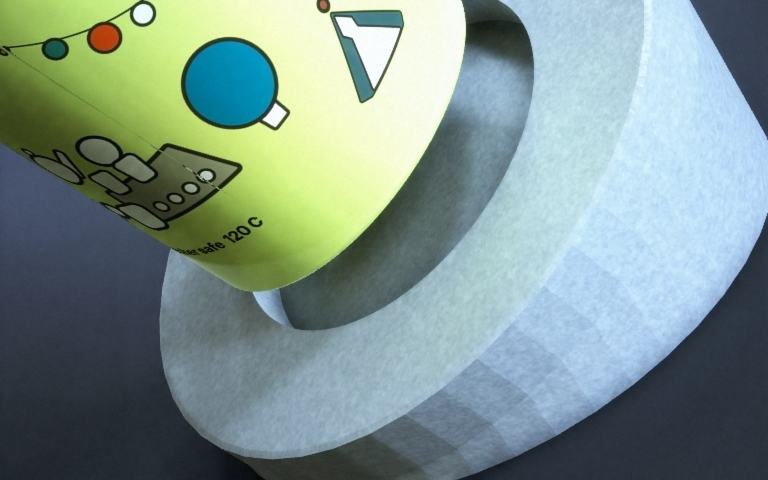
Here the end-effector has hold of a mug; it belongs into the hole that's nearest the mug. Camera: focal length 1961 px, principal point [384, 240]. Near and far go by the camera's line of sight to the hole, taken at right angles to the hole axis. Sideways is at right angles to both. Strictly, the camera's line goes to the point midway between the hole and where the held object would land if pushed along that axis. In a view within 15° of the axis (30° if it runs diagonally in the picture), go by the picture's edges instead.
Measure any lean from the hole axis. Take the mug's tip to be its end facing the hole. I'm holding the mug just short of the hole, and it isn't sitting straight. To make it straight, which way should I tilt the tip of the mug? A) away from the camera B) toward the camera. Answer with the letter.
A

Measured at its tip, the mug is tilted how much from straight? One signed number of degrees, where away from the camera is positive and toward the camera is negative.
-5.1°

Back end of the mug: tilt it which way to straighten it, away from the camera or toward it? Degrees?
Toward the camera, 5.1°

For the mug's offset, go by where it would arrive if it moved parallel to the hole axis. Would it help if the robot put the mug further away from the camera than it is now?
No

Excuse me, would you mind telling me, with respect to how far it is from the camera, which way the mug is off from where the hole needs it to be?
Too far from the camera
